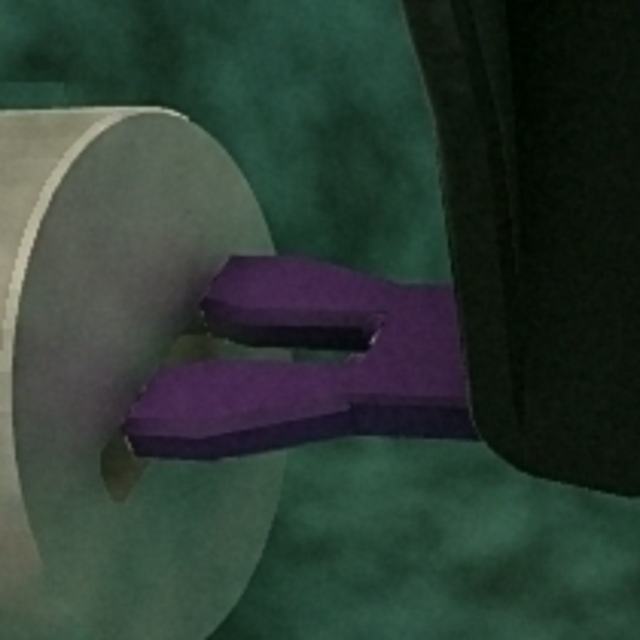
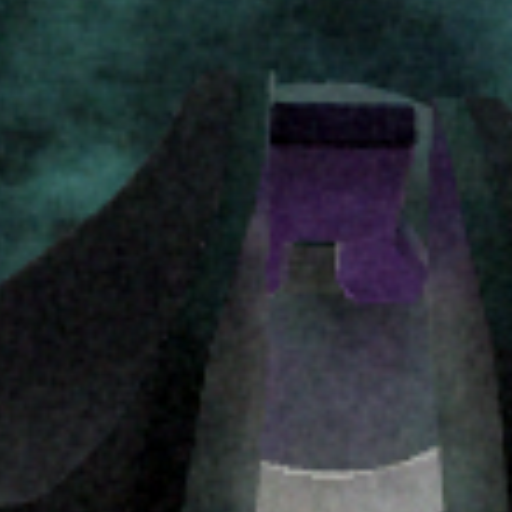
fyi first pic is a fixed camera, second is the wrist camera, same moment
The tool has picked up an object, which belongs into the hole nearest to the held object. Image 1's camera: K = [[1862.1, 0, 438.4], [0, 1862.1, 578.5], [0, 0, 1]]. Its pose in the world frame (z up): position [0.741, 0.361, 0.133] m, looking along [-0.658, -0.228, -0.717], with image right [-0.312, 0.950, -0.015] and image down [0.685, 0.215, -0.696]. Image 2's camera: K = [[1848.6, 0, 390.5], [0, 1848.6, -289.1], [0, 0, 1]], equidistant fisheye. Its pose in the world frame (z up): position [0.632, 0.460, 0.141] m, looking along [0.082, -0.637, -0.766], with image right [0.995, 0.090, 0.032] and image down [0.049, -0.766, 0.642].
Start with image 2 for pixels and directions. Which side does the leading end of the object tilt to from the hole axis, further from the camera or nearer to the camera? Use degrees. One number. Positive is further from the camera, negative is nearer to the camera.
-1

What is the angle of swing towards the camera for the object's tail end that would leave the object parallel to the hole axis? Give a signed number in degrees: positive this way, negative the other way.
1

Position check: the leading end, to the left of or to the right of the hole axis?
Left

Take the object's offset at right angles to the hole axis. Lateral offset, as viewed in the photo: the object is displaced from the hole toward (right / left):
Left

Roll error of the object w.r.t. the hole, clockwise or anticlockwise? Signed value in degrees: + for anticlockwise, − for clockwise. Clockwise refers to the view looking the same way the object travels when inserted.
1

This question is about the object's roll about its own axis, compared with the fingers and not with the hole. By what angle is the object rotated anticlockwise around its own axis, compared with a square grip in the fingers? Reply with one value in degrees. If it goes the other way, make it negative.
1

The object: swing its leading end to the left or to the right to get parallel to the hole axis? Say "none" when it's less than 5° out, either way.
none

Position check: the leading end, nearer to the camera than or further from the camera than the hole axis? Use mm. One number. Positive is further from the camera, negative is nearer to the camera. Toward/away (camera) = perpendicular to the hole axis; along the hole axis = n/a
-2

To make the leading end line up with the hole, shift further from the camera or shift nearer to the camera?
Further

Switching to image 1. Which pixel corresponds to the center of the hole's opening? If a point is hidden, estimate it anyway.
(170, 390)

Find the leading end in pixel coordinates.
(178, 352)

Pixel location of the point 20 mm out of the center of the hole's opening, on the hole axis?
(409, 398)

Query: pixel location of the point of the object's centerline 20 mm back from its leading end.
(420, 359)

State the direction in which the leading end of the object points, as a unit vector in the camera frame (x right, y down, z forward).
[-0.93, -0.07, 0.35]

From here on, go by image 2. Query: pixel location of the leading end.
(309, 287)

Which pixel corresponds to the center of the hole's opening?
(329, 269)

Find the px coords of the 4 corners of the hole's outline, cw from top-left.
(214, 242), (445, 249), (446, 295), (212, 288)

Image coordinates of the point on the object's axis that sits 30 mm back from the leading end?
(325, 158)

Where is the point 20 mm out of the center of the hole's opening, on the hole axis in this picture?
(344, 190)

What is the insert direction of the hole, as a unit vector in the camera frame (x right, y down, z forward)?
[-0.09, 0.62, 0.78]

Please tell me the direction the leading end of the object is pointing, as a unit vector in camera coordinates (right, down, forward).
[-0.08, 0.63, 0.77]

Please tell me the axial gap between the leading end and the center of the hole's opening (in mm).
1 mm

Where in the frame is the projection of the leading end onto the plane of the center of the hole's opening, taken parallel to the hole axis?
(309, 289)

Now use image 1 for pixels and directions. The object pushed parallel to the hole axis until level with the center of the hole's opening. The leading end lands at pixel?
(172, 352)
